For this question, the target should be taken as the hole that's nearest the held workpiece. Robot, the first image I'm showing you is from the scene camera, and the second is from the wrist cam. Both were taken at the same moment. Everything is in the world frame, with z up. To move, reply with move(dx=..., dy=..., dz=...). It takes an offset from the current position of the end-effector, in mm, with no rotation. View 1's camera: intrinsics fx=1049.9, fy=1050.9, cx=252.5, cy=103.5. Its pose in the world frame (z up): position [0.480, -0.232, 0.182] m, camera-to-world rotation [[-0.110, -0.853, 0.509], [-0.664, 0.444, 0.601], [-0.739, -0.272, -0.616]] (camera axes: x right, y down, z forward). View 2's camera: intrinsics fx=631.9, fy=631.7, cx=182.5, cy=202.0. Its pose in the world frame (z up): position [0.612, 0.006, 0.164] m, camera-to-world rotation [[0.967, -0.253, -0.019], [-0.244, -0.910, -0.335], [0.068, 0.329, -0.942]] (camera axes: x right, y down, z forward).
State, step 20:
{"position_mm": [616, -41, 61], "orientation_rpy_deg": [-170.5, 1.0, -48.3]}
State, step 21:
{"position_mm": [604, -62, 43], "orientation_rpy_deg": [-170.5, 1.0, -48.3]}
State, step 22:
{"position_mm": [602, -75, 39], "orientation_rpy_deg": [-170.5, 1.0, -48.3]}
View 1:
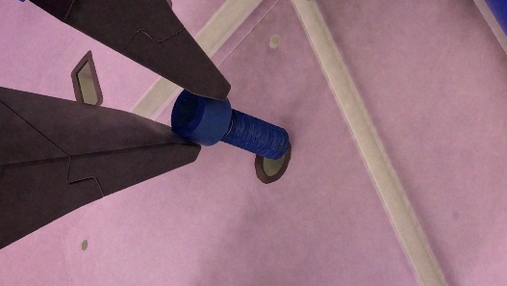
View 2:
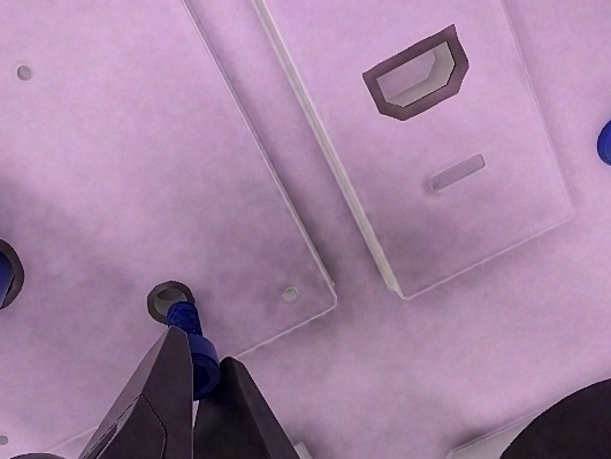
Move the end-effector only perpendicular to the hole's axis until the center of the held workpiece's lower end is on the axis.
move(dx=-2, dy=3, dz=0)
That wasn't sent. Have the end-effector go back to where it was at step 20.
move(dx=14, dy=34, dz=22)
